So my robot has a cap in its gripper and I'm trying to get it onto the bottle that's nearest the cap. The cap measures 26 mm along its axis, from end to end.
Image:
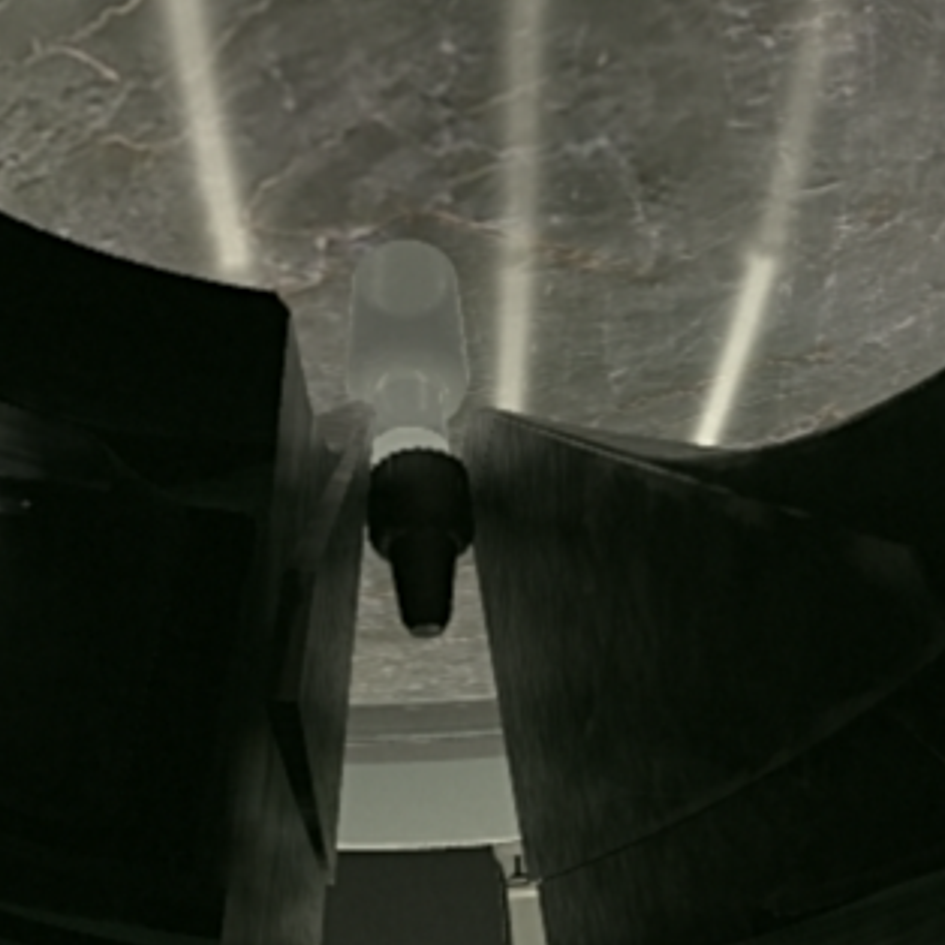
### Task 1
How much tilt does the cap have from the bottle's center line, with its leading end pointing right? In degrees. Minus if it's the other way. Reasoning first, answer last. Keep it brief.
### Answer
Leading end at (418, 478)
20 mm back along its center line: (424, 595)
If it were straight, that would be at (423, 595)
The difference has a component of 1.6 px right
At about 7.58 px/mm, that's 1.6 / 7.58 = 0.2 mm
Its tail end leans asin(0.2 / 20) = 1° that way, so its leading end points left
So: -1
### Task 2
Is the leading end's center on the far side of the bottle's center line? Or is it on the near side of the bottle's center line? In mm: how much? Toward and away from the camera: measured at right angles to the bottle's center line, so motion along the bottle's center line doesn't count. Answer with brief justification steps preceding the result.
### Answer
Leading end at (418, 478), bottle at (409, 453)
Gap along the axis ≈ 1.3 mm
Pushed straight on, it lands at (418, 471)
Its miss has a component of 18.4 px to the far side
Scale that way ≈ 4.17 px/mm
Offset = 18.4 / 4.17 = 4.4 mm
So: 4.4 mm to the far side
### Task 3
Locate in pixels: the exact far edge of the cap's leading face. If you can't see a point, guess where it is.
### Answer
(419, 506)
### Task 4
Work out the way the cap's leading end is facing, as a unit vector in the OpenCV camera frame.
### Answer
[-0.05, -0.62, 0.78]
